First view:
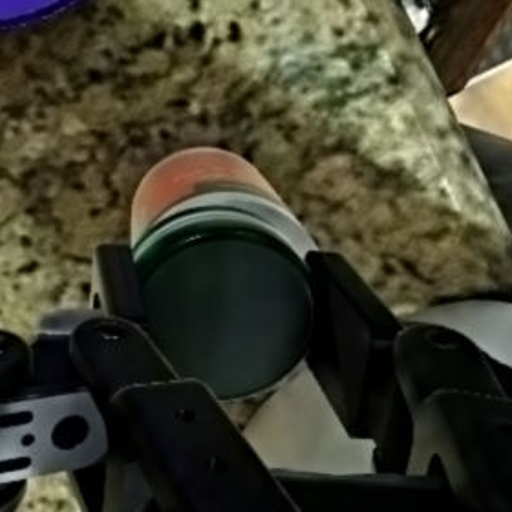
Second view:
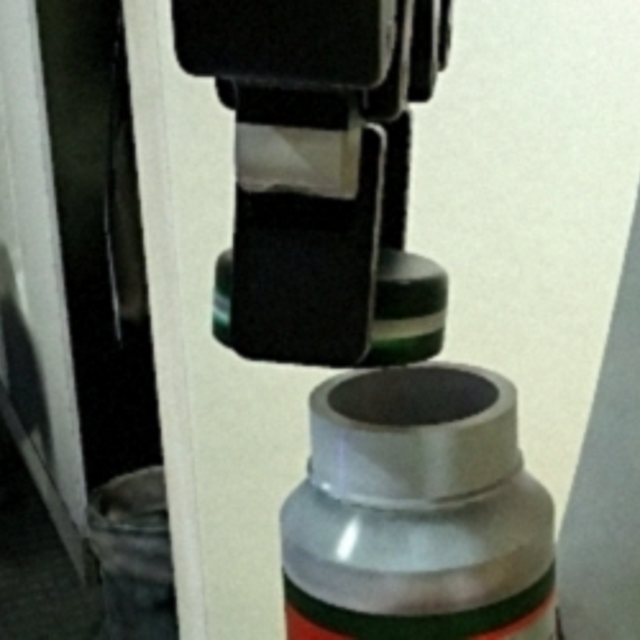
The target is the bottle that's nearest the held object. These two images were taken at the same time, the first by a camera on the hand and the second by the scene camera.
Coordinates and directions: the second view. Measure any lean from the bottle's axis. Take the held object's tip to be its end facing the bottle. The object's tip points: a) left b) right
a

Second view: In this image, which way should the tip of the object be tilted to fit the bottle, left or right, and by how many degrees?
Right, 7 degrees

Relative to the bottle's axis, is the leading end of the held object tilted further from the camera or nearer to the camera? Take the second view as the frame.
Nearer

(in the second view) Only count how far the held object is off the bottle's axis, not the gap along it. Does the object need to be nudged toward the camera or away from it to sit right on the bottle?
Away from it

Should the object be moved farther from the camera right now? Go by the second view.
Yes

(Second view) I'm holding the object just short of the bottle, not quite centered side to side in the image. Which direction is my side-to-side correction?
Rightward.

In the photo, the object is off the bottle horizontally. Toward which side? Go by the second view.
The left side
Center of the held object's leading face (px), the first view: x=209, y=289
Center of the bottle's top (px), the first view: x=239, y=324
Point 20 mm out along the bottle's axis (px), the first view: x=252, y=362
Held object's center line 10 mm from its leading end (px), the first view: x=218, y=311
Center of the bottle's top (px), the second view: x=412, y=394
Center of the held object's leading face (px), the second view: x=328, y=338
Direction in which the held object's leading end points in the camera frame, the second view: [-0.08, 0.98, 0.18]
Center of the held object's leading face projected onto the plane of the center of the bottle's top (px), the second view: x=332, y=413
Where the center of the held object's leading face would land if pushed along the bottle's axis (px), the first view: x=203, y=269
